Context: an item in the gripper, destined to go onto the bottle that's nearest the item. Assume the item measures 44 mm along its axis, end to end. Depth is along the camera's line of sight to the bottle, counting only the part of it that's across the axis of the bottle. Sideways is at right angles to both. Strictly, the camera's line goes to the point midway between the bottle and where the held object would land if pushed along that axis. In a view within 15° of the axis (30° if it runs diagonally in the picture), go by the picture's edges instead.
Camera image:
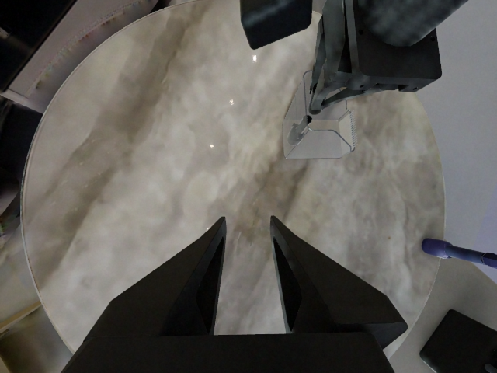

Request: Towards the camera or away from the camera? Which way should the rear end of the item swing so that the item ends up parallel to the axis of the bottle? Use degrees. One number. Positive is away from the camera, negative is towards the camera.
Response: 14
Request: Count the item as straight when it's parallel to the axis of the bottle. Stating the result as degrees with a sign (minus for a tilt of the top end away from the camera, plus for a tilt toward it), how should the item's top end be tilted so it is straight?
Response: -14°
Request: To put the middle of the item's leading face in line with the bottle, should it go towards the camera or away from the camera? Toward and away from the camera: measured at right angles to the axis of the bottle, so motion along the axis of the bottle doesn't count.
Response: towards
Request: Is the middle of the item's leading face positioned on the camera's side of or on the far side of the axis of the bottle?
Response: far side
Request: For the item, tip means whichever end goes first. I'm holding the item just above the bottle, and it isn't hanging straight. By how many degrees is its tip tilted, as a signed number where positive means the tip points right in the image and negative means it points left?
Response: 12°
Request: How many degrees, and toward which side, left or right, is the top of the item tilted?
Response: 12 degrees, left
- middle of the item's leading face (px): [315, 108]
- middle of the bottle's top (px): [307, 119]
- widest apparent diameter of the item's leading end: 15 px
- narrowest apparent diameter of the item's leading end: 13 px
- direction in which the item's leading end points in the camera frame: [0.29, 0.04, 0.95]
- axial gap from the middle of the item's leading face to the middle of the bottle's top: 24.6 mm
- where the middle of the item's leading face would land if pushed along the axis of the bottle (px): [308, 117]
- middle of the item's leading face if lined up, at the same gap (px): [314, 109]
